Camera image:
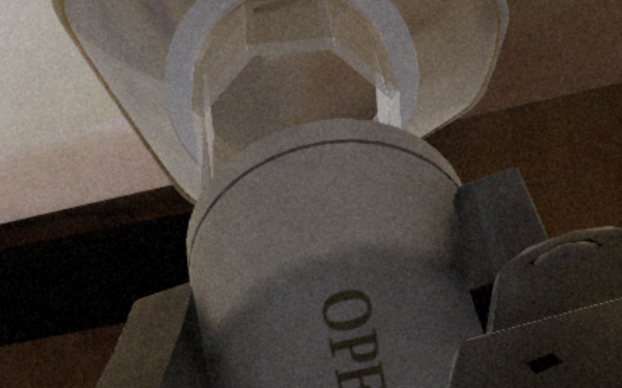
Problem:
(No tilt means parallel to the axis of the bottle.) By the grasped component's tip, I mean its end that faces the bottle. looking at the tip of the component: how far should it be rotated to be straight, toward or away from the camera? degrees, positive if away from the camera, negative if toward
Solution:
+14°
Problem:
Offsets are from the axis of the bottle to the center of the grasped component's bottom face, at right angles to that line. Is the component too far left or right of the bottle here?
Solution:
right
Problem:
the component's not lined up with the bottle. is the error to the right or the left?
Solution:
to the right
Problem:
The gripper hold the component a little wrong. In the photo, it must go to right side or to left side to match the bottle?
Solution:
Left side
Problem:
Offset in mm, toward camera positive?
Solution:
-5.4 mm
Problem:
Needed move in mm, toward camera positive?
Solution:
5.4 mm
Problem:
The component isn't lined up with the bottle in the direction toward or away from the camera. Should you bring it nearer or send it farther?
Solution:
Nearer
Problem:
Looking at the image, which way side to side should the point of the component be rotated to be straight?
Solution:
Right
